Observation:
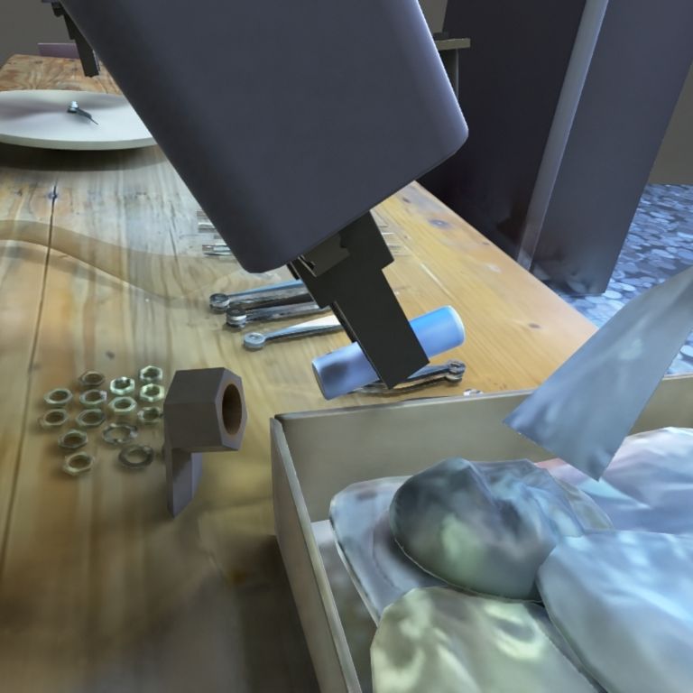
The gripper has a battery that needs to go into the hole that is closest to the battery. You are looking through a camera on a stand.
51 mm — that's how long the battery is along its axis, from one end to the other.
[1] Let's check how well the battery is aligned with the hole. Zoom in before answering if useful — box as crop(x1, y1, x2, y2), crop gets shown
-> crop(80, 250, 450, 620)
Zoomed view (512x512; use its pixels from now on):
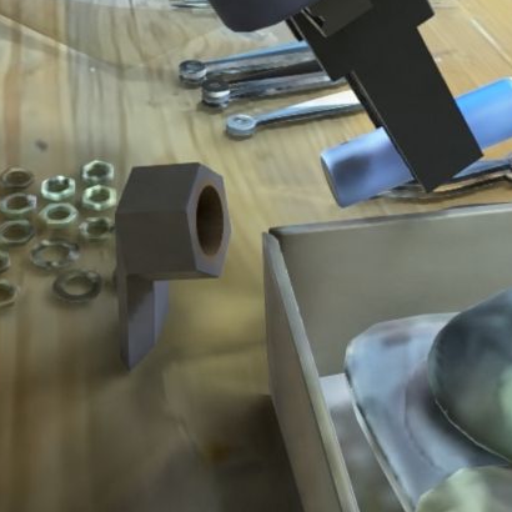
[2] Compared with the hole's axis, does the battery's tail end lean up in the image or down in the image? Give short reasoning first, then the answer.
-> Leading end at [329, 181]
30 mm back along its center line: [445, 134]
If it were straight, that would be at [458, 172]
The difference has a component of 41.1 px up in the image
At about 4.3 px/mm, that's 41.1 / 4.3 = 9.6 mm
Its tail end leans asin(9.6 / 30) = 19° that way, so its leading end points down in the image
=> up
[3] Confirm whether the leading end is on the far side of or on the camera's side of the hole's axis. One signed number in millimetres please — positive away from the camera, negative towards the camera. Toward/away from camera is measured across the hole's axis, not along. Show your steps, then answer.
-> Leading end at [329, 181], hole at [210, 220]
Gap along the axis ≈ 30.1 mm
Pushed straight in, it lands at [207, 189]
Its miss has a component of 1.5 px towards the camera
Scale that way ≈ 1.56 px/mm
Offset = 1.5 / 1.56 = 1.0 mm
=> -1.0
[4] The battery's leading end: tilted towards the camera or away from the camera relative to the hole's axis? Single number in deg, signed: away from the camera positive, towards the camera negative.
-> -20
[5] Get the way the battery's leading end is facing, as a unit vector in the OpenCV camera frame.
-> [-0.91, 0.36, -0.18]
